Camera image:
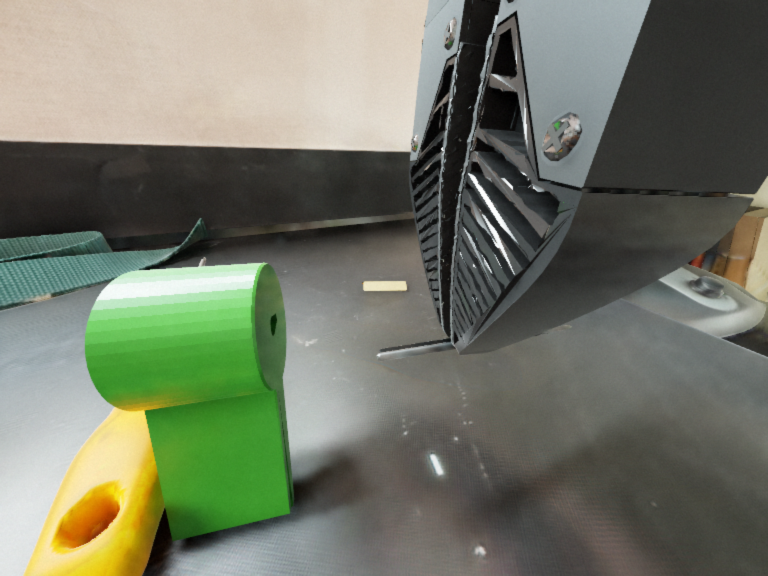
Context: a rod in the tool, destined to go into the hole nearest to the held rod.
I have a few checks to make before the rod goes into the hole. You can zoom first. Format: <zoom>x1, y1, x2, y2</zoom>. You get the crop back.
<zoom>250, 210, 560, 520</zoom>
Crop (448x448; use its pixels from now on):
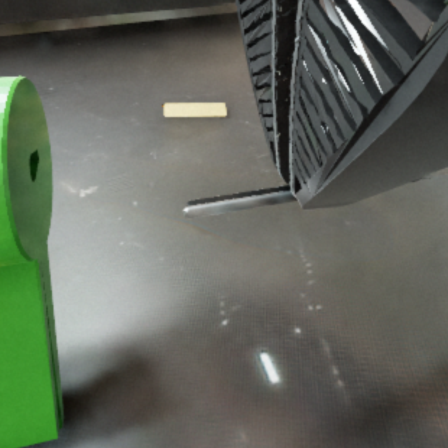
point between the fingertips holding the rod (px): (309, 193)
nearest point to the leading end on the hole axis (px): (174, 151)
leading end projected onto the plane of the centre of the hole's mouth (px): (33, 230)
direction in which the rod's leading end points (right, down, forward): [-0.98, 0.11, -0.17]

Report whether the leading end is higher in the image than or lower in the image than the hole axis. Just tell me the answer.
lower

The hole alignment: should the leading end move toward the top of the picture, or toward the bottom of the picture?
up
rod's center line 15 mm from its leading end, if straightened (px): (254, 200)

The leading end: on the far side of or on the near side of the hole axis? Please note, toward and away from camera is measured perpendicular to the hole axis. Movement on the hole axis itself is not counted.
near side

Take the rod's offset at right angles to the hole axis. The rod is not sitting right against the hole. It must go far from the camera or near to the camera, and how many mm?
Far from the camera, by 3 mm.
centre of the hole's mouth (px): (34, 165)

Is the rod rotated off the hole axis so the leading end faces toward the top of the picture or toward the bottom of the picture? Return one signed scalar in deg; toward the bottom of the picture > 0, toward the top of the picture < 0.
1
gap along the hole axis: 0.028 m
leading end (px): (182, 210)
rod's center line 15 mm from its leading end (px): (254, 199)
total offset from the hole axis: 0.012 m
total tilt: 2°
